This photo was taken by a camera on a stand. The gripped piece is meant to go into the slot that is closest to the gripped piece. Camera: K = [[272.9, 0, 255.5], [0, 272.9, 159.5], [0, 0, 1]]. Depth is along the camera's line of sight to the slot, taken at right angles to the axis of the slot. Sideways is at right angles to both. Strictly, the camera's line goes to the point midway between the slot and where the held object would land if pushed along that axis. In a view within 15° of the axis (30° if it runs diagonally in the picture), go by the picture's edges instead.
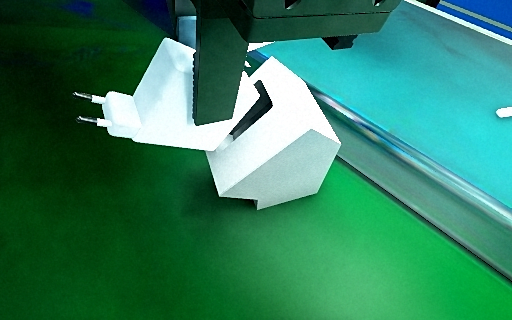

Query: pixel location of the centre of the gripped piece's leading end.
x=229, y=113
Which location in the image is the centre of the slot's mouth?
x=238, y=117
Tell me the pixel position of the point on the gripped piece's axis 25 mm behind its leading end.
x=201, y=106
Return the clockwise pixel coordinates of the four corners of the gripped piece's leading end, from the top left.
x=246, y=72, x=261, y=96, x=214, y=151, x=203, y=127
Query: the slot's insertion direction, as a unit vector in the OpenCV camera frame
[0.62, 0.16, 0.76]
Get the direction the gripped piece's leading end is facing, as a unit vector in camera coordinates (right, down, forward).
[0.67, 0.07, 0.74]
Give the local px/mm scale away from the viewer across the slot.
0.9
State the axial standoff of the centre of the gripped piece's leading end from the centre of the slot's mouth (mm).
8.6
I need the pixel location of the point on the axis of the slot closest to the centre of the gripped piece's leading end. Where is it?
x=230, y=114
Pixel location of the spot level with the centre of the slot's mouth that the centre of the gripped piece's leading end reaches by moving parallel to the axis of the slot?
x=237, y=116
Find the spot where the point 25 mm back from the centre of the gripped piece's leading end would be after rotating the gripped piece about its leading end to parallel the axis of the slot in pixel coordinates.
x=203, y=102
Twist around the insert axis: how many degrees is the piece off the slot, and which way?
5°, counterclockwise
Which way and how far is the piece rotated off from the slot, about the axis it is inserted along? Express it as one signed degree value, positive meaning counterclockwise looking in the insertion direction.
+5°
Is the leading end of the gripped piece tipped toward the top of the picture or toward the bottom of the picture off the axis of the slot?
Up
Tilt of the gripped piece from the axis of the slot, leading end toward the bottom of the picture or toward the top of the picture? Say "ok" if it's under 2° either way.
Up
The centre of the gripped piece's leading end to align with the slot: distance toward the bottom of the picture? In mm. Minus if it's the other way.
0.4
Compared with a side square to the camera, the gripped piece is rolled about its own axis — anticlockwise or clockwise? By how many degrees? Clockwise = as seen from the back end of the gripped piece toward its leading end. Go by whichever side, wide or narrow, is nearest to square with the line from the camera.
36° clockwise
